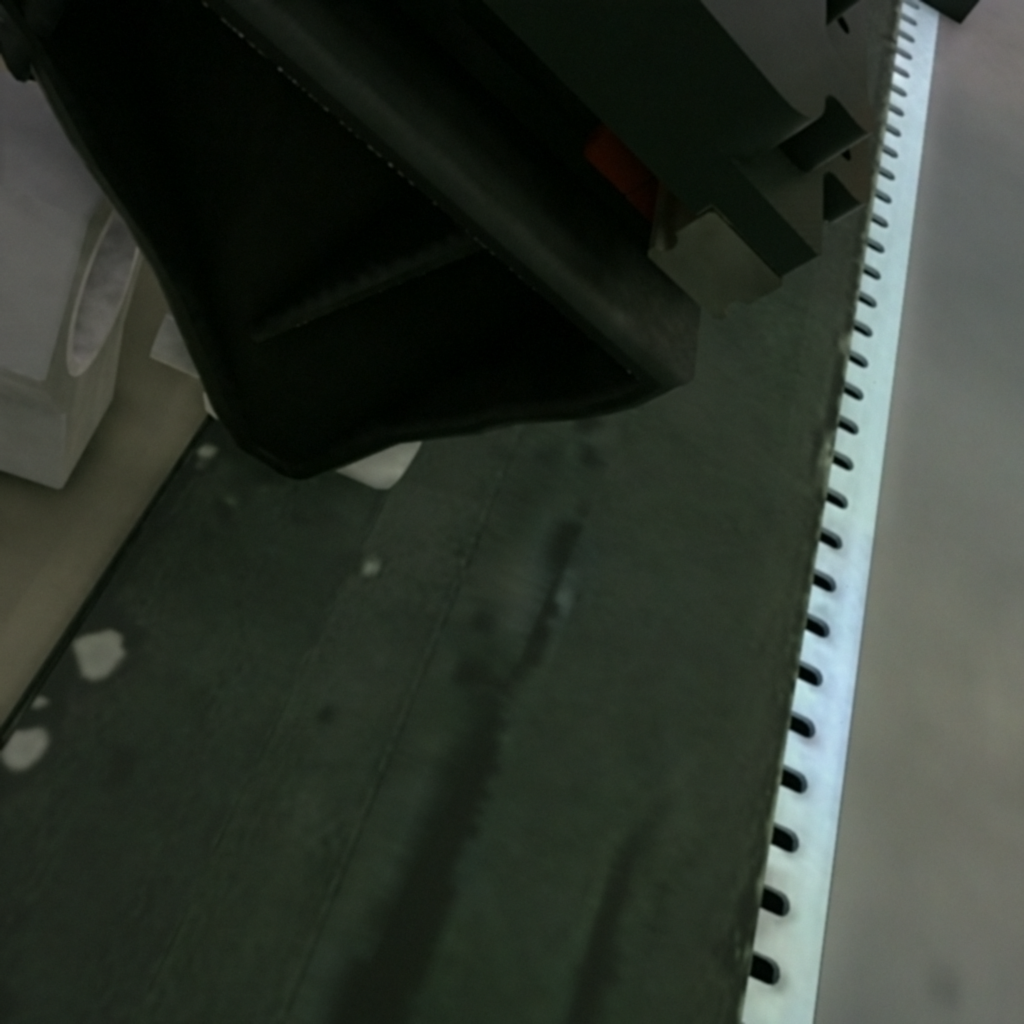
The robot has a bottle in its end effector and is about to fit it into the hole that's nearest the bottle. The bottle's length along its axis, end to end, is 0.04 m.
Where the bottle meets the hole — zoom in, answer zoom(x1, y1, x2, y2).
zoom(0, 120, 310, 430)
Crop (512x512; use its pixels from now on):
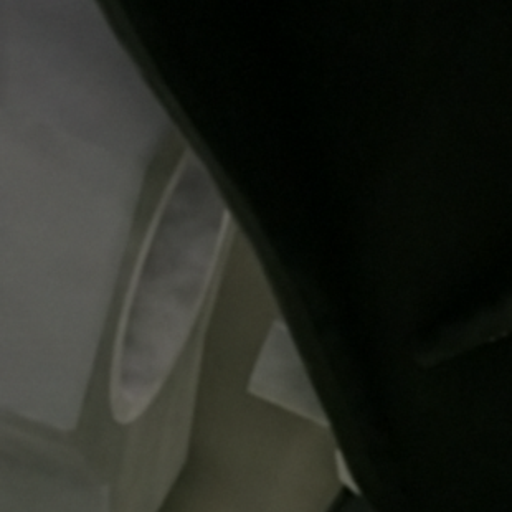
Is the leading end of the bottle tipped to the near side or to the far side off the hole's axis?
Near side
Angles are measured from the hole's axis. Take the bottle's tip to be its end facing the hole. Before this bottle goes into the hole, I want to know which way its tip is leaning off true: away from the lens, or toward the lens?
Toward the lens
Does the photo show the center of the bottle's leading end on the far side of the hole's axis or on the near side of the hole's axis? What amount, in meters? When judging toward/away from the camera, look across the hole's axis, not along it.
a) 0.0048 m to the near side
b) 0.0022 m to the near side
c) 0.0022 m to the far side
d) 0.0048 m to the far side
d
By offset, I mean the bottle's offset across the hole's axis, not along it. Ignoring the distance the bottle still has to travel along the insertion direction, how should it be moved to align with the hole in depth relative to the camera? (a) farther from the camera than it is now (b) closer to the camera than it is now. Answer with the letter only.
b
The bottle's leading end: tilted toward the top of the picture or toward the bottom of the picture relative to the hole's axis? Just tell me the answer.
Up
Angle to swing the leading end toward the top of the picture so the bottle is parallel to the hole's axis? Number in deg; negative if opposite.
-5
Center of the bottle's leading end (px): [276, 329]
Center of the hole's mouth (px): [178, 267]
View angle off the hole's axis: 78°
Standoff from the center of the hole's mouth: 0.0083 m
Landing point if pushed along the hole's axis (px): [182, 294]
